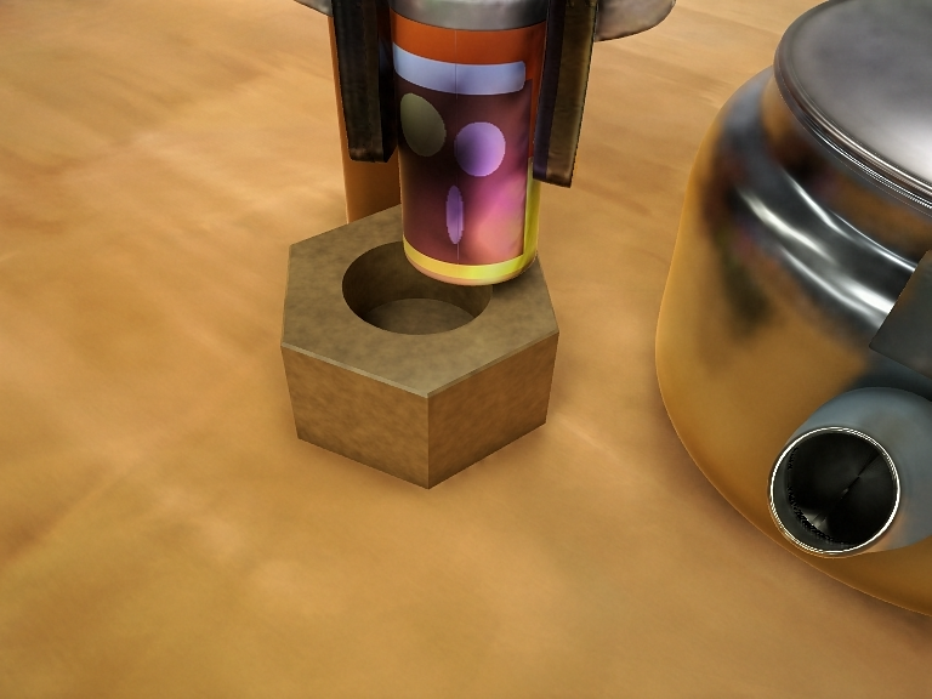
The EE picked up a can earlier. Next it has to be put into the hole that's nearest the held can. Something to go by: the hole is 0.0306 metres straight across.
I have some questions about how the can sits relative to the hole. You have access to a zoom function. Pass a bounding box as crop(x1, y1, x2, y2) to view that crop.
crop(200, 0, 700, 500)
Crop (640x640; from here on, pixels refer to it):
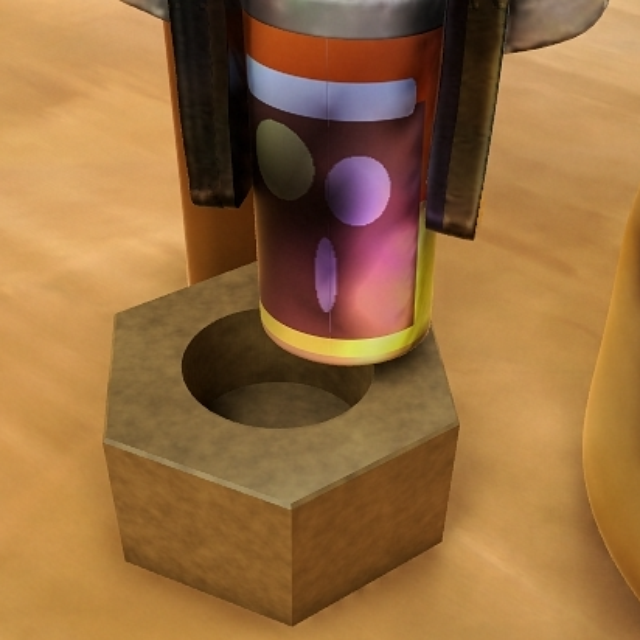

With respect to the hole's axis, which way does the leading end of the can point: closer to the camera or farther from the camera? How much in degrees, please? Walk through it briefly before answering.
Leading end at (344, 324)
30 mm back along its center line: (352, 147)
If it were straight, that would be at (351, 156)
The difference has a component of 9.7 px farther from the camera
At about 3.42 px/mm, that's 9.7 / 3.42 = 2.8 mm
Its back end leans asin(2.8 / 30) = 5° that way, so its leading end points closer to the camera
Answer: 5° closer

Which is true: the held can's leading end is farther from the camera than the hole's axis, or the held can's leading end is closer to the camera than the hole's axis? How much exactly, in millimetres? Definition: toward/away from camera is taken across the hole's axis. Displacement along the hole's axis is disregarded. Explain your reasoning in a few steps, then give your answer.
Leading end at (344, 324), hole at (278, 363)
Gap along the axis ≈ 2.1 mm
Pushed straight in, it lands at (344, 334)
Its miss has a component of 30.5 px farther from the camera
Scale that way ≈ 3.89 px/mm
Offset = 30.5 / 3.89 = 7.8 mm
Answer: 7.8 mm farther

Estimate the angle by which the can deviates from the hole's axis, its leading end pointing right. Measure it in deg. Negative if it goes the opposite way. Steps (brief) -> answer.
Leading end at (344, 324)
30 mm back along its center line: (352, 147)
If it were straight, that would be at (351, 156)
The difference has a component of 1.9 px right
At about 6.93 px/mm, that's 1.9 / 6.93 = 0.3 mm
Its back end leans asin(0.3 / 30) = 1° that way, so its leading end points left
Answer: -1

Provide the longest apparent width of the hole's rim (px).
192

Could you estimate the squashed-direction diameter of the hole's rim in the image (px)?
121

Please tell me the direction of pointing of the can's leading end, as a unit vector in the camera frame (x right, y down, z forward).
[-0.04, 0.78, 0.63]

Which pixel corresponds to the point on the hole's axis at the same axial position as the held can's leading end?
(277, 353)
